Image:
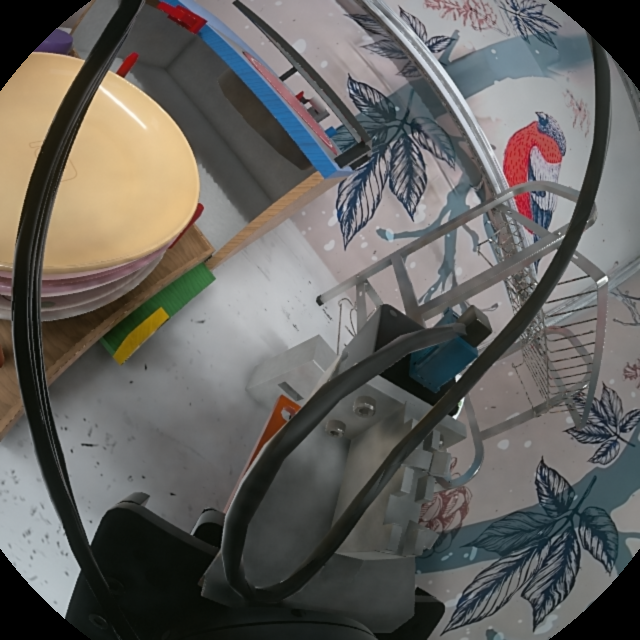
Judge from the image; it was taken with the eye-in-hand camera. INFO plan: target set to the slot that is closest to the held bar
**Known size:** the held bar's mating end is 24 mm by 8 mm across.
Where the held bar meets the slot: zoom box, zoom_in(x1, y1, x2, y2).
zoom_in(250, 360, 350, 460)
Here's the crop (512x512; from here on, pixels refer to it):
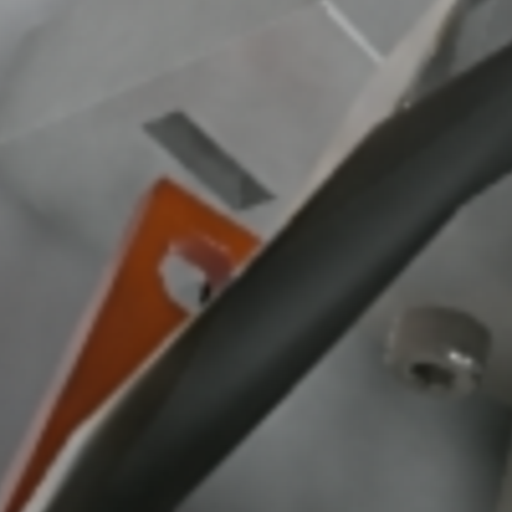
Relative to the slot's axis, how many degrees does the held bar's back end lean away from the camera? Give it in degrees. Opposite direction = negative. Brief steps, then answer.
Leading end at (213, 224)
20 mm back along its center line: (173, 319)
If it were straight, that would be at (187, 325)
The difference has a component of 2.0 px toward the camera
At about 3.34 px/mm, that's 2.0 / 3.34 = 0.6 mm
Its back end leans asin(0.6 / 20) = 2° that way, so its leading end points away from the camera
So: -2
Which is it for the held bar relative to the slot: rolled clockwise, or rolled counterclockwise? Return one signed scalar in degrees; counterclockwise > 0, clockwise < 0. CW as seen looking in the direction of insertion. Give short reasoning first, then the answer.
Across its leading end, its midline runs from (152, 184) to (273, 263)
Matched to the slot, that would run from (166, 175) to (258, 270)
So it's rolled about 18° counterclockwise
So: 18
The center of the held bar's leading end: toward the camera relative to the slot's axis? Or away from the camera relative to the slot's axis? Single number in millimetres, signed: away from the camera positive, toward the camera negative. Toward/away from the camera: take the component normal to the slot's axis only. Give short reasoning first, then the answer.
Leading end at (213, 224), slot at (209, 163)
Gap along the axis ≈ 11.6 mm
Pushed straight in, it lands at (227, 170)
Its miss has a component of 2.0 px away from the camera
Scale that way ≈ 3.65 px/mm
Offset = 2.0 / 3.65 = 0.5 mm
So: 0.5
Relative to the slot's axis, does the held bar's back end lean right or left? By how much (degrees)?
7° left
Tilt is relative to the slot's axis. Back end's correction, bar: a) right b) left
a
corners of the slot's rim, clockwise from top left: (139, 126), (180, 109), (277, 198), (236, 213)
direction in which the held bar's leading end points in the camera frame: [0.24, -0.51, 0.83]
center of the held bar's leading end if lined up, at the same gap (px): (194, 217)
